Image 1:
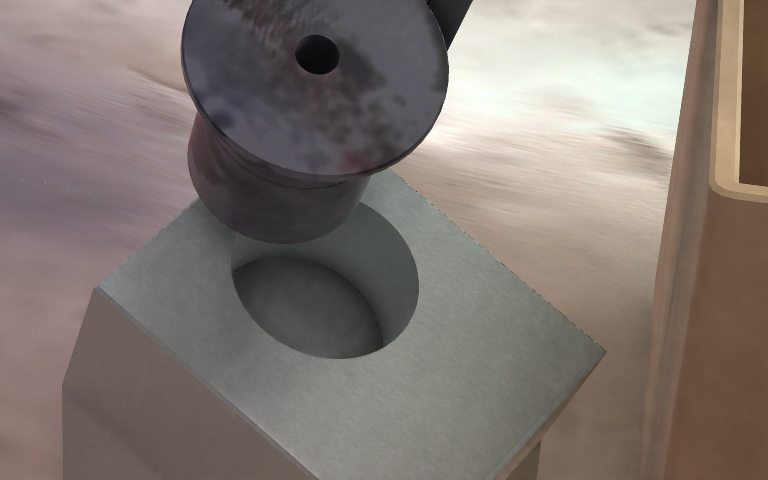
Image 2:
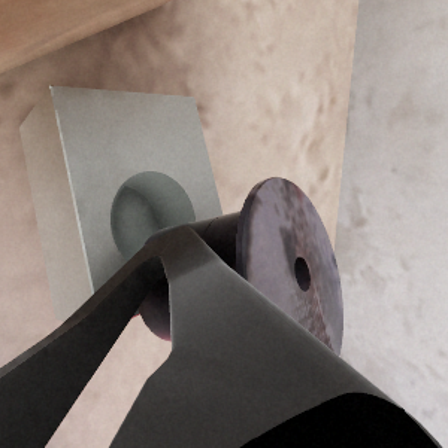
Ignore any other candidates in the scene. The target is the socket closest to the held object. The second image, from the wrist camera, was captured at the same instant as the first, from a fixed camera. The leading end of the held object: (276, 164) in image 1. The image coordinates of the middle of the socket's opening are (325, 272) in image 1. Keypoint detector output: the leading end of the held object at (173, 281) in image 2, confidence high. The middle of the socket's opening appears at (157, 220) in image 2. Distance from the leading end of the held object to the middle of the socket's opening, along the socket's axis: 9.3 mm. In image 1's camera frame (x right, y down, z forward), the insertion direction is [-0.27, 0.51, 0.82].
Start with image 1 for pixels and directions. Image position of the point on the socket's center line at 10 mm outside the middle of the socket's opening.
(338, 246)
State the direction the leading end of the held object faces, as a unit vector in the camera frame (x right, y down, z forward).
[-0.21, 0.41, 0.89]
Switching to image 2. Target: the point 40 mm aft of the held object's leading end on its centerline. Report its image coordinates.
(288, 274)
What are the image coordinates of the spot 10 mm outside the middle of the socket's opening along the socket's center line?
(174, 217)
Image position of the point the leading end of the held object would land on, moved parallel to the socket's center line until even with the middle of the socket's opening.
(157, 281)
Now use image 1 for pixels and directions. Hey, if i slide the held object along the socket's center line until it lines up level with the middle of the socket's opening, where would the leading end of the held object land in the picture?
(266, 189)
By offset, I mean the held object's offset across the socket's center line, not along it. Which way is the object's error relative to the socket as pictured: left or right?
Left
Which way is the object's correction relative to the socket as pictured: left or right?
Right
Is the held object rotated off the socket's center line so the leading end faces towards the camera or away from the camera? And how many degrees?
away, 7 deg
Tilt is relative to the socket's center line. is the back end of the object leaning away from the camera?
no
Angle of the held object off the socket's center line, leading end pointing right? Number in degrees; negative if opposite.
1
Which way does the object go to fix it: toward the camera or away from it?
Toward the camera, 11.8 mm.
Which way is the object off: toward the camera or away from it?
Away from the camera, 11.8 mm.
